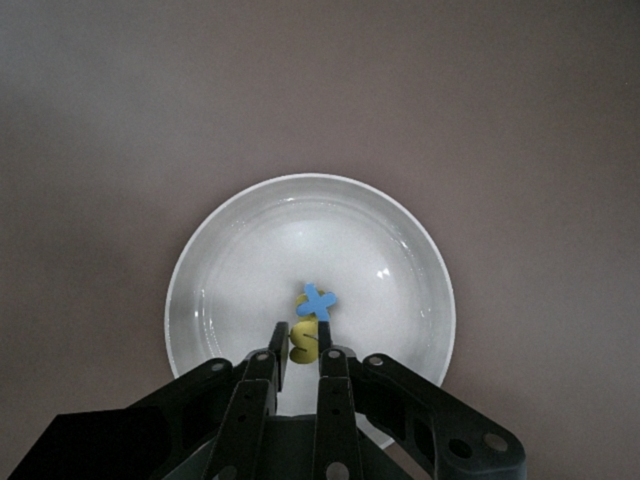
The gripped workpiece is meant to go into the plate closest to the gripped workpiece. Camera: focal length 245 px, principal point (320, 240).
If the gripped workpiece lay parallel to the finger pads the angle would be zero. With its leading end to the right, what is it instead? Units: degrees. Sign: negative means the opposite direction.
0
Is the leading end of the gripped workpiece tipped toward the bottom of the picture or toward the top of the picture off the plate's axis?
down
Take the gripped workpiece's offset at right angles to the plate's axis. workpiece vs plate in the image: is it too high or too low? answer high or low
low
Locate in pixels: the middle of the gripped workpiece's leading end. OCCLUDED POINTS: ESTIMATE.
(305, 341)
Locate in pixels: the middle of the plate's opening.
(312, 314)
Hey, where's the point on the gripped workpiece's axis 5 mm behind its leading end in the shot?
(305, 341)
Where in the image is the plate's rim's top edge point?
(313, 177)
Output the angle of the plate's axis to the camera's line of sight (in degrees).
12
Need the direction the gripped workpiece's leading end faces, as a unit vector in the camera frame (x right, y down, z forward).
[-0.01, 0.28, 0.96]
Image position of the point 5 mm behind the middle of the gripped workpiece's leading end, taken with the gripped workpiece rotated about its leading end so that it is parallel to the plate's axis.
(305, 343)
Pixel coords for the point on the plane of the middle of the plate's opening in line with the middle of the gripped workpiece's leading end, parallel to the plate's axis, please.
(306, 338)
